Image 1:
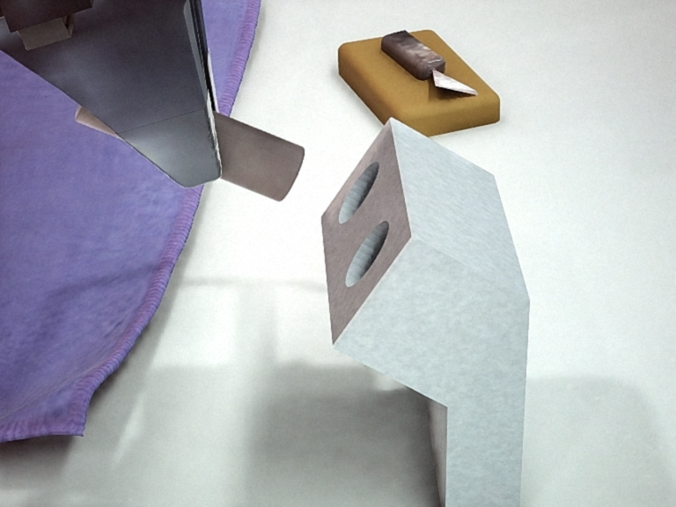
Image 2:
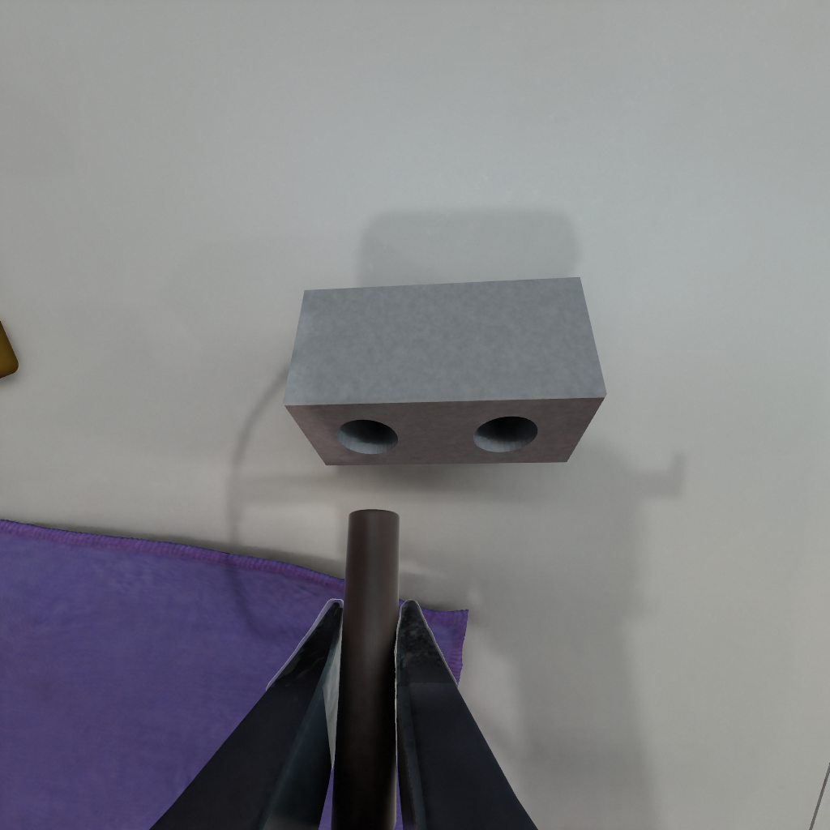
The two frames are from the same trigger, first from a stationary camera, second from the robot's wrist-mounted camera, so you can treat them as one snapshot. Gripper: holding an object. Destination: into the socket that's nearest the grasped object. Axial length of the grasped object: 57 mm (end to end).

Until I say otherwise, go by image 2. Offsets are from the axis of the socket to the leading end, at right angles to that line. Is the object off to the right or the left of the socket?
It's off to the right.

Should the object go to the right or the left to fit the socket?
It should go to the left.

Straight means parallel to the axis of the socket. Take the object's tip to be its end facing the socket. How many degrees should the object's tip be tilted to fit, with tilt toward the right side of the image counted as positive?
2°

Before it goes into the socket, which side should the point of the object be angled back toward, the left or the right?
It should be angled back toward the right.

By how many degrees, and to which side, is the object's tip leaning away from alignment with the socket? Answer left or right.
2 degrees, left

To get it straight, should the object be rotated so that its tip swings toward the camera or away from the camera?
Away from the camera

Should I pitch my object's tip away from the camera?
Yes.

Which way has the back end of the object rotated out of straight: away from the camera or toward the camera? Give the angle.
Away from the camera, 7°

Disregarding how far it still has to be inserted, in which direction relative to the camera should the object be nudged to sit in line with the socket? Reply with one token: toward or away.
toward
